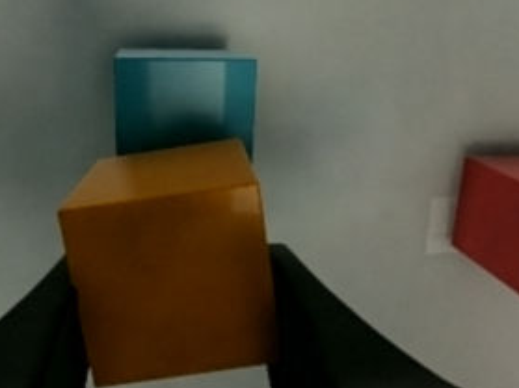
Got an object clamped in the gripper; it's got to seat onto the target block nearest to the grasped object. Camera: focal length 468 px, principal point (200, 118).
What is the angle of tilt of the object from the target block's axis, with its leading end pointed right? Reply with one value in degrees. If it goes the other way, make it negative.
7
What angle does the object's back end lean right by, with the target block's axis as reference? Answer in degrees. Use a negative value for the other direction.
-7
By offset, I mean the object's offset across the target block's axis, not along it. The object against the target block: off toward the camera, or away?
away
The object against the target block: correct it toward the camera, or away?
toward the camera
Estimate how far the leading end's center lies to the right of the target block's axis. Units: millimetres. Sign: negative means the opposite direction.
-9
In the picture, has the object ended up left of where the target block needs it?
Yes
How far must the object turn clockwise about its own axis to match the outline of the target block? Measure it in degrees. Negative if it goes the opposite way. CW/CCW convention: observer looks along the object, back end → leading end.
9
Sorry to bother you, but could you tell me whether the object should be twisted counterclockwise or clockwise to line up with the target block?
Clockwise
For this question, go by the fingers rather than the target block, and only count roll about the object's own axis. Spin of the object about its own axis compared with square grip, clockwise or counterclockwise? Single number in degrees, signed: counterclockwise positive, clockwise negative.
10
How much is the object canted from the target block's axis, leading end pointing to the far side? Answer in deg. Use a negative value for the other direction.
4
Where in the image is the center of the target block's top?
(186, 128)
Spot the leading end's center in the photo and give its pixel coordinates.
(179, 215)
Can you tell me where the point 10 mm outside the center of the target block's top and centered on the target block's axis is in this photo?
(190, 136)
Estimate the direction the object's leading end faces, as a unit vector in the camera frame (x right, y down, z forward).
[-0.01, -0.17, 0.98]
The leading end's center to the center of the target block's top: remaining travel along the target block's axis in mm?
Can't tell exactly from nearly end-on: probably 2 to 17 mm. A look from the side would help.
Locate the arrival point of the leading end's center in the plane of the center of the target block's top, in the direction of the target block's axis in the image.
(177, 207)
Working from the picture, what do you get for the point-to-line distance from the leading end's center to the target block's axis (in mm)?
24 mm
